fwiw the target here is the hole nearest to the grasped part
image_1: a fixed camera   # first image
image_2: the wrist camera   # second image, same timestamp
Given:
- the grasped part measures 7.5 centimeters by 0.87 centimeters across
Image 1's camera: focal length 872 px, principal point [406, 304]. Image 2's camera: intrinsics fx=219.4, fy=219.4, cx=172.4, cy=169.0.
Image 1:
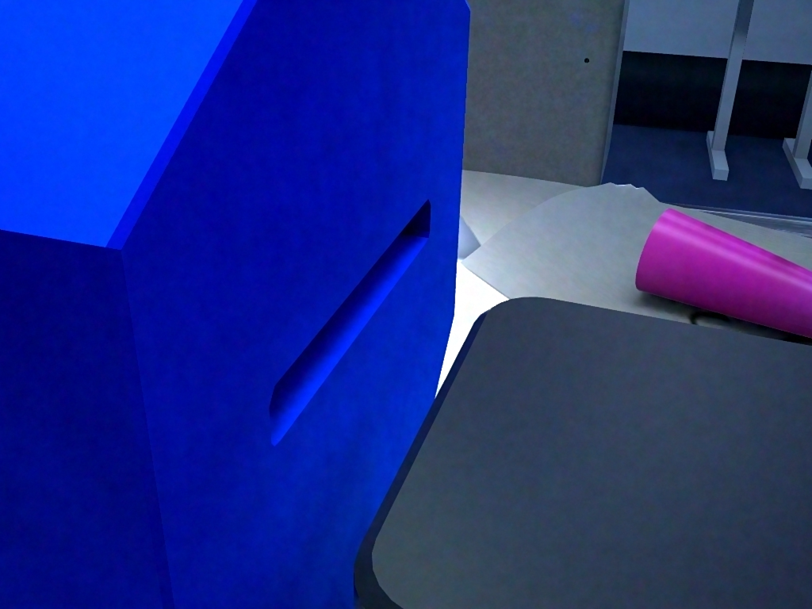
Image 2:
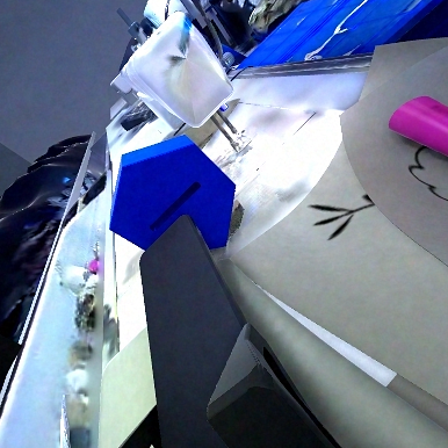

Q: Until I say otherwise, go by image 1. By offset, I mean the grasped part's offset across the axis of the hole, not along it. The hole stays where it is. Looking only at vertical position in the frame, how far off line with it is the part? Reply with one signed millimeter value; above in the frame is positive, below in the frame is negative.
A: -18 mm
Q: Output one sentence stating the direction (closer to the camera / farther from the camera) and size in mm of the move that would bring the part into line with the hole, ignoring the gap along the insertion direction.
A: Move it 20 mm farther from the camera.
